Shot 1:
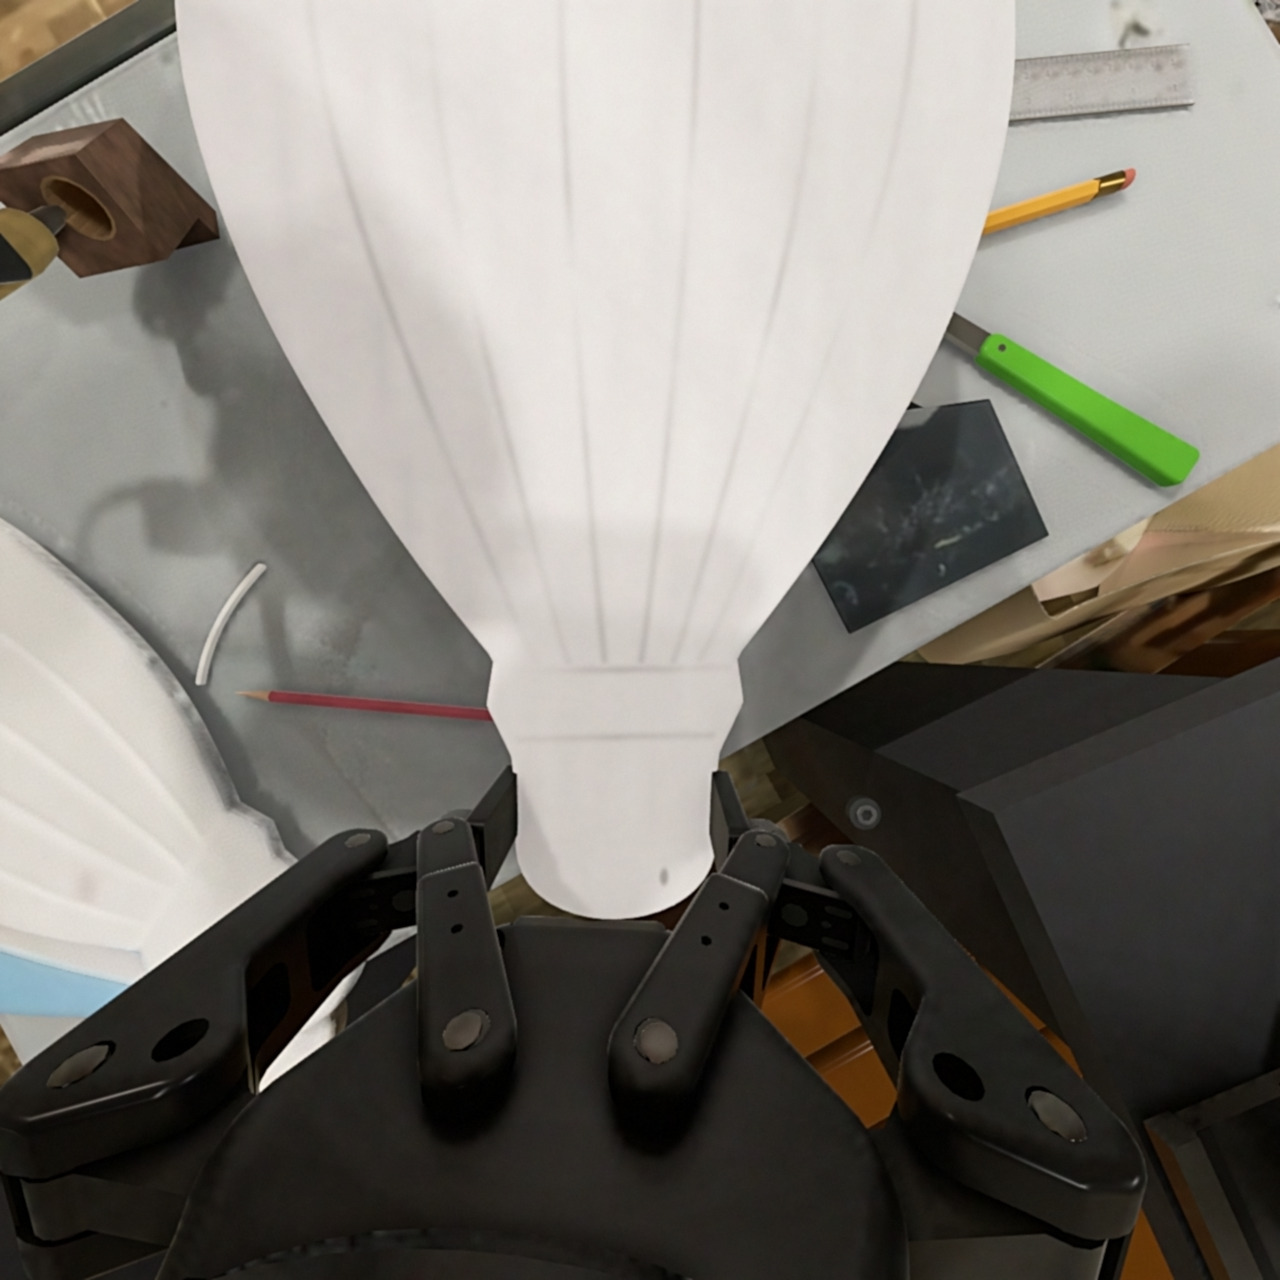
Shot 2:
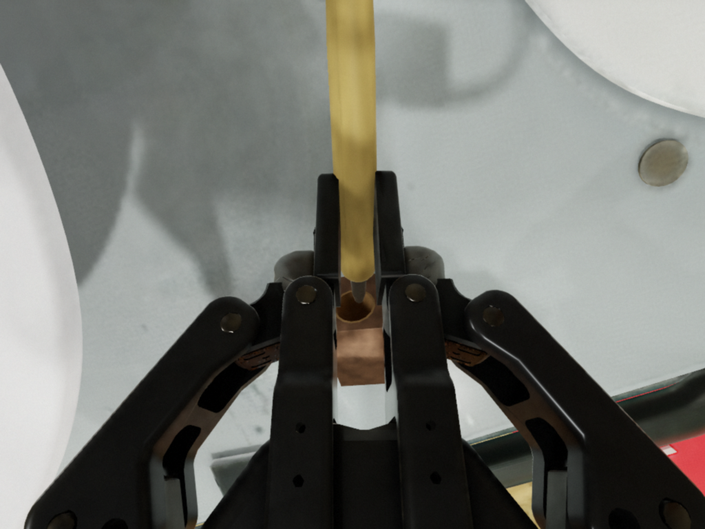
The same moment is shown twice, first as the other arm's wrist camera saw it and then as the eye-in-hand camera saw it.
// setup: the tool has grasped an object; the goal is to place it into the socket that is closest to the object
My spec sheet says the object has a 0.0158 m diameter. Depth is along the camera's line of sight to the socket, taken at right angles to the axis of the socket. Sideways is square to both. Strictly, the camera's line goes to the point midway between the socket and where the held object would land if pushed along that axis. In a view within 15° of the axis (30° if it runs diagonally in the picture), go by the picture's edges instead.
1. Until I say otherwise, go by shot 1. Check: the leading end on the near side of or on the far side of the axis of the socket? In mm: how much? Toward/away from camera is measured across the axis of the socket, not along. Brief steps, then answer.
Shot 1: leading end at (60, 210), socket at (79, 209)
Shot 2: leading end at (359, 300), socket at (354, 305)
Let g be the gap along the axis, d the offset away from shot 1's camera, and s the offset downward in shot 1
s ≈ -2.4 mm
In shot 1 it looks 5.2 mm out along the axis: 0.55 g + 0.83 d + 0.01 s = 5.2
In shot 2 it looks 2.7 mm across the axis (right is positive): 1.0 d - 0.04 s = 2.7
Solving: g = 5.6 mm, d = 2.6 mm
So: Far side, 2.6 mm

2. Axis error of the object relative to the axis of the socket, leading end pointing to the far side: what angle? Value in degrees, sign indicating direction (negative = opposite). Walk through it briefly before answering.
If it were straight, the object would be seen about 35° from end-on
It's seen about 42° from end-on
Its back end leans 42 - 35 = 7° to the far side, so its leading end points to the near side
So: -7
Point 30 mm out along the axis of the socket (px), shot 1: (46, 240)
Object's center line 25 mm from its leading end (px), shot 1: (21, 238)
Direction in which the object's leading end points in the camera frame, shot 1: [-0.07, -0.88, 0.47]
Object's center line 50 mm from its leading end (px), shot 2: (356, 206)
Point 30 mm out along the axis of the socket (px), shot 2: (341, 258)
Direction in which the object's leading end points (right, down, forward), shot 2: [0.03, 0.70, 0.71]
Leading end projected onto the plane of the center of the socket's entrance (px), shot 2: (361, 308)
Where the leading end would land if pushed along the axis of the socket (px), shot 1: (66, 205)
